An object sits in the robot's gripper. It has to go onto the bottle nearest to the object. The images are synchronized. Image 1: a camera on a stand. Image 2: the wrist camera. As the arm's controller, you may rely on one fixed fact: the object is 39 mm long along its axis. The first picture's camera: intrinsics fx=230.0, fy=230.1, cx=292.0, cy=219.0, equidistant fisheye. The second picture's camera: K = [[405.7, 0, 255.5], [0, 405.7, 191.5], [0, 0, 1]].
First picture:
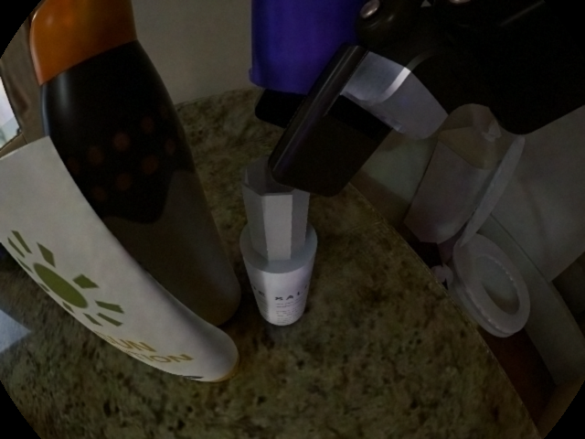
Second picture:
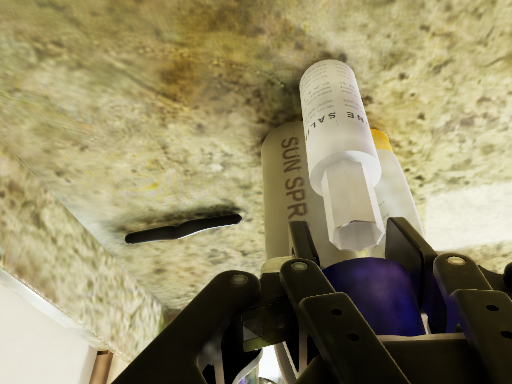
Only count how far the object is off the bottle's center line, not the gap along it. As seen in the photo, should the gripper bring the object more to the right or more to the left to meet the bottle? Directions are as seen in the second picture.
It should bring it more to the right.
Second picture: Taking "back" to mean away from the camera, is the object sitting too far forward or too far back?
too far forward
